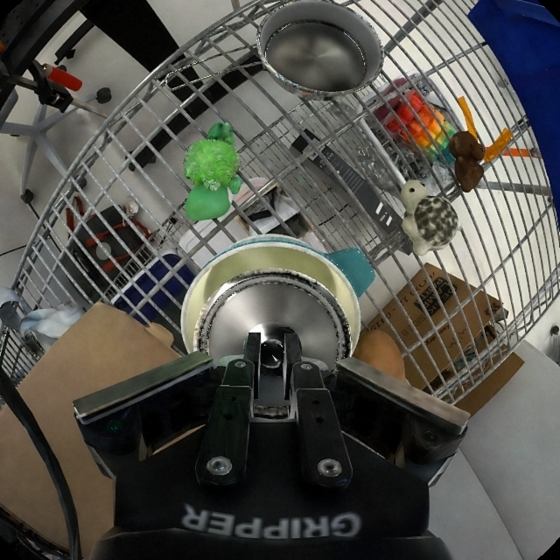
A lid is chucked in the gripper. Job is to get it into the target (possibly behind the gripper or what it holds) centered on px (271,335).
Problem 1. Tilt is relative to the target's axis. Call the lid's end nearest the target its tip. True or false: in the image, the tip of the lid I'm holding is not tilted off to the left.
True
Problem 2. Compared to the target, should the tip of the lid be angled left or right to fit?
Left.
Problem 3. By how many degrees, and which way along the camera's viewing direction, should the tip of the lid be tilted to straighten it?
19° toward the camera
